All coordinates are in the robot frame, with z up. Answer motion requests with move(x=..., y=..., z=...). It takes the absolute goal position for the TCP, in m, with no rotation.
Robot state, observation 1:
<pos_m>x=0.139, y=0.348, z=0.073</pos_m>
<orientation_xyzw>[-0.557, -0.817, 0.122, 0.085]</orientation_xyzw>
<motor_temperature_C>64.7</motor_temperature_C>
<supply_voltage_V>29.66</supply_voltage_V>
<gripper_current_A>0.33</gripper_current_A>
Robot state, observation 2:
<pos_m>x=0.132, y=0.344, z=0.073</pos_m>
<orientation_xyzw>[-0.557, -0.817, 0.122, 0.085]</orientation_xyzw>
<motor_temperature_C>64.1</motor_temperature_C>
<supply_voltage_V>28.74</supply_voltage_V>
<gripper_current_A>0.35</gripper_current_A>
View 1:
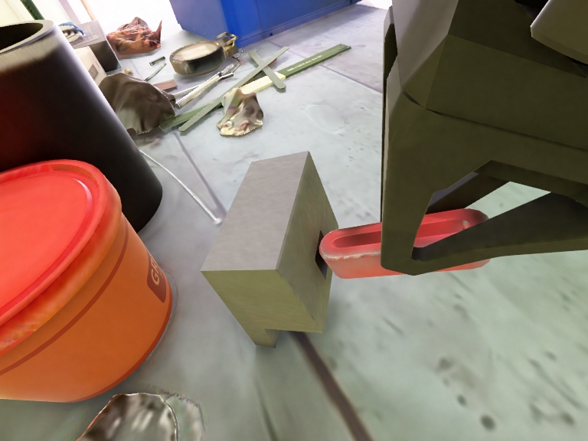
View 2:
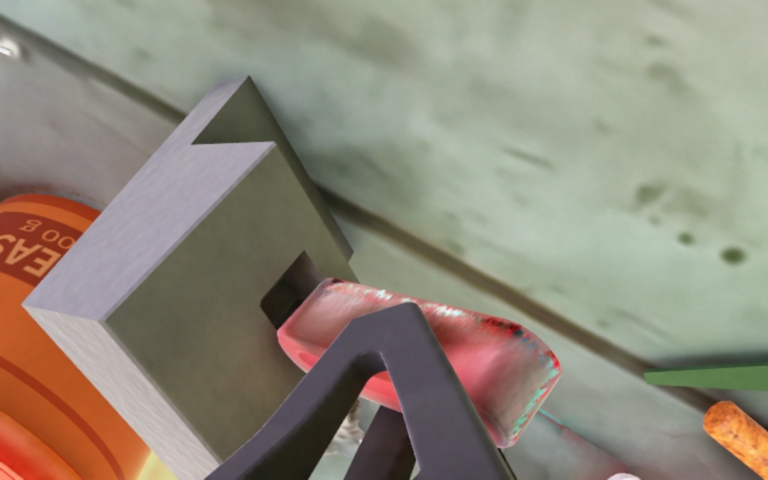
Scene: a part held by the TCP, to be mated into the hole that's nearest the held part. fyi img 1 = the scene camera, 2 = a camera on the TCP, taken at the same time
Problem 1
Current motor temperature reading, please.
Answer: 64.1 C
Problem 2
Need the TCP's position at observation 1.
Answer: x=0.139, y=0.348, z=0.073
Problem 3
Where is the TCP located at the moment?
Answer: x=0.132, y=0.344, z=0.073
